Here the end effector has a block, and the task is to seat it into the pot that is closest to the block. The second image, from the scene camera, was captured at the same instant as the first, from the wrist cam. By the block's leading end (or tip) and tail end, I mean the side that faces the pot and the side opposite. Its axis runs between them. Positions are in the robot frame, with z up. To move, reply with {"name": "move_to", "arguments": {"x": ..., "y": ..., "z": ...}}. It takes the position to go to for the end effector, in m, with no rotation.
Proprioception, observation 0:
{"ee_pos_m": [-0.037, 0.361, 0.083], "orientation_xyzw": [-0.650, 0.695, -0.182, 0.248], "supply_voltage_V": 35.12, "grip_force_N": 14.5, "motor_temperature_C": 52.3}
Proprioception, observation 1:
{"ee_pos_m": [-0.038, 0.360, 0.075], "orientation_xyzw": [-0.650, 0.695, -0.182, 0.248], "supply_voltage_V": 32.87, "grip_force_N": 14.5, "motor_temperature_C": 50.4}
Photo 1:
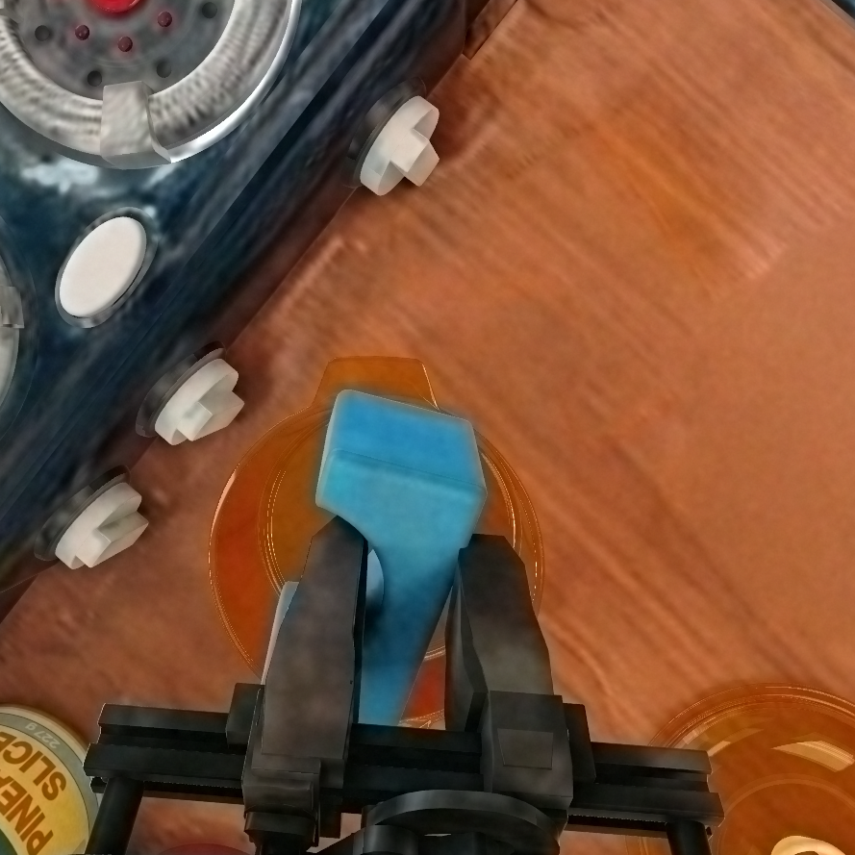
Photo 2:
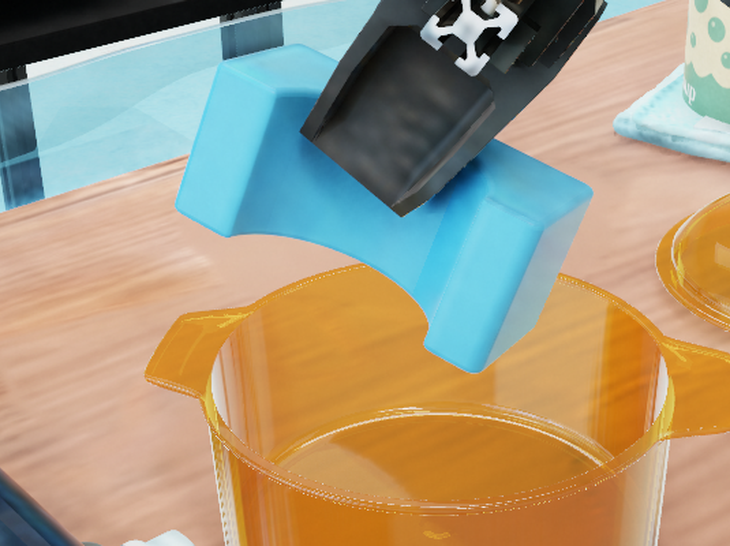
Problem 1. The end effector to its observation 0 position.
{"name": "move_to", "arguments": {"x": -0.037, "y": 0.361, "z": 0.083}}
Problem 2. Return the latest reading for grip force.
14.5 N
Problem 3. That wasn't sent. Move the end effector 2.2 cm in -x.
{"name": "move_to", "arguments": {"x": -0.060, "y": 0.360, "z": 0.075}}
